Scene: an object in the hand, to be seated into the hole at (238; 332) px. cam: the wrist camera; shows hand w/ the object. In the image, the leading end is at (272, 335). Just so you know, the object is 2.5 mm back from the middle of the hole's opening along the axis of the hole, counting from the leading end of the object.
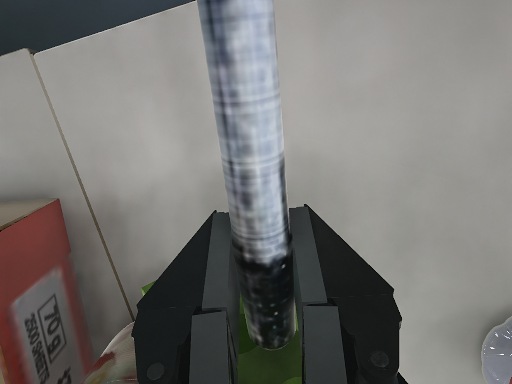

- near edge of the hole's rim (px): (240, 354)
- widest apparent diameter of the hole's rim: 51 px
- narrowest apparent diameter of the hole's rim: 40 px
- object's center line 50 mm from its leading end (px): (259, 213)
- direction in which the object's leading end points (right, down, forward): [0.10, 0.89, 0.44]
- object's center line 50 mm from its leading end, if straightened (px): (258, 216)
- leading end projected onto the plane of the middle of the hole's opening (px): (273, 340)
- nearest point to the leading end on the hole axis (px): (237, 328)

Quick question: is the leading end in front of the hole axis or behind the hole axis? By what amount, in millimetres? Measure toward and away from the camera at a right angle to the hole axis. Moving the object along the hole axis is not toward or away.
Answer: in front, 6.0 mm

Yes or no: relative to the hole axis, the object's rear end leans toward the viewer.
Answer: no
